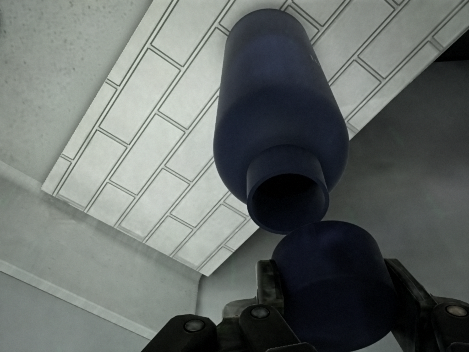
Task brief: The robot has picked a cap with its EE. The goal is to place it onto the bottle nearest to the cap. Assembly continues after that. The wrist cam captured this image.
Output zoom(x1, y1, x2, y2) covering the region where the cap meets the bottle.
zoom(200, 130, 410, 340)
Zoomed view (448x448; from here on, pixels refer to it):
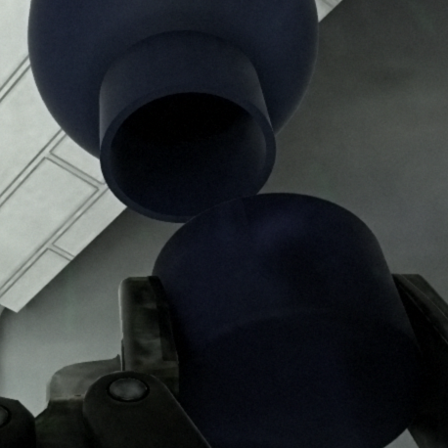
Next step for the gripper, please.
Shift the cap 10.7 mm left and 7.9 mm closer to the camera. Then push it straight on.
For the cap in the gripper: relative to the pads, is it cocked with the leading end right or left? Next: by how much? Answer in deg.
0°
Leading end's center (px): [265, 277]
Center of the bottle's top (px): [187, 157]
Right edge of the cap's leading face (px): [382, 259]
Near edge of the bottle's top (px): [173, 85]
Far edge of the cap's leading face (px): [276, 352]
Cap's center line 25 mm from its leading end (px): [291, 390]
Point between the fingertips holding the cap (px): [267, 320]
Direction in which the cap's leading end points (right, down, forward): [0.01, -0.56, 0.83]
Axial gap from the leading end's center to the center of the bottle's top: 29.0 mm
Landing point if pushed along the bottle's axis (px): [243, 178]
